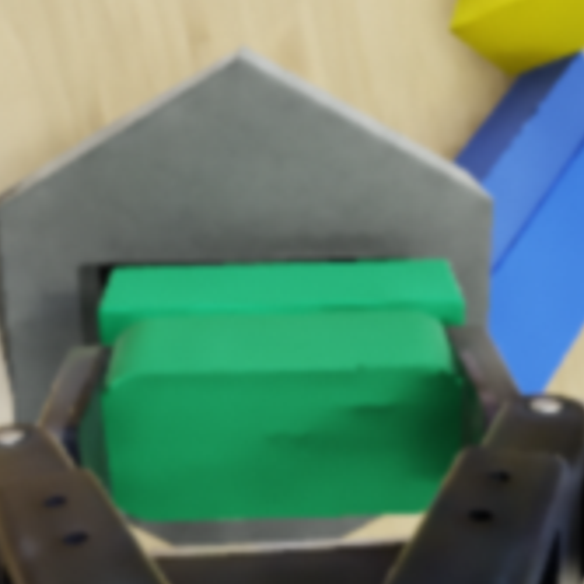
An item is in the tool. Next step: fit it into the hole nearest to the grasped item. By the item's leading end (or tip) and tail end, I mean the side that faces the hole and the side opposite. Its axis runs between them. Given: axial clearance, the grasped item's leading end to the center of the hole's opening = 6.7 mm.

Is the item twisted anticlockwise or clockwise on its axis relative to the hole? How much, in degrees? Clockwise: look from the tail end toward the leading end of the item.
0°
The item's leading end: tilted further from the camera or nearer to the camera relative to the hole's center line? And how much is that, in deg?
Nearer, 7°
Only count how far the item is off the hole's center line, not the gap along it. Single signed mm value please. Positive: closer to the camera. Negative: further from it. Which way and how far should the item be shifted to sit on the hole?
-3.3
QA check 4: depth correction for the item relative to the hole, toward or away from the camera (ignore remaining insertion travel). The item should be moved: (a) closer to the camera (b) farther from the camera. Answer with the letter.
b
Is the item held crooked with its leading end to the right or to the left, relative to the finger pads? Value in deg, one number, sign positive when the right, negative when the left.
0
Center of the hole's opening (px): (247, 342)
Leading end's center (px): (281, 338)
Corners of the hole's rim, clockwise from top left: (76, 264), (413, 257), (410, 416), (89, 423)
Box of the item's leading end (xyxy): [110, 258, 448, 413]
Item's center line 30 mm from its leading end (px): (284, 416)
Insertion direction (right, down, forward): [-0.01, -0.30, 0.95]
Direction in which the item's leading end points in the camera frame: [-0.02, -0.41, 0.91]
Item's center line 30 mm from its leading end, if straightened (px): (283, 397)
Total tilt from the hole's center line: 7°
